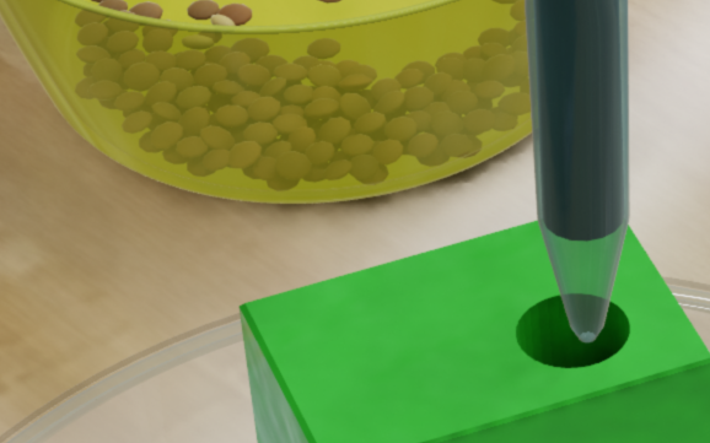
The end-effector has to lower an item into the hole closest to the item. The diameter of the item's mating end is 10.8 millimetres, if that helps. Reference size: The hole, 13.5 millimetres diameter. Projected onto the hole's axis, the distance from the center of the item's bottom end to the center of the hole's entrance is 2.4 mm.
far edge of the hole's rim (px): (570, 293)
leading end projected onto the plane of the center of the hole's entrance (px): (588, 352)
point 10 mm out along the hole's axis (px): (568, 265)
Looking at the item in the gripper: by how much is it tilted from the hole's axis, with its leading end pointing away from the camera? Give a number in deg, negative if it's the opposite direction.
-1
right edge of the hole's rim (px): (630, 326)
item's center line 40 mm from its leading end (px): (578, 59)
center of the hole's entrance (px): (572, 330)
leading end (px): (587, 337)
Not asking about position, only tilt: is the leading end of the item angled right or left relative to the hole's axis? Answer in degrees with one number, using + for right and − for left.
-1
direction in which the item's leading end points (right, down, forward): [0.05, 0.76, 0.64]
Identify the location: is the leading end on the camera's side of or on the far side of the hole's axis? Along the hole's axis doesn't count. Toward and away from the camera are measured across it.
camera's side
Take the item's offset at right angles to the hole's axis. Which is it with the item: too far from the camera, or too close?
Too close to the camera, 4.2 mm.
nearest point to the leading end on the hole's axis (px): (571, 314)
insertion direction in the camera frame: [0.08, 0.75, 0.66]
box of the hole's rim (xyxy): [515, 293, 629, 367]
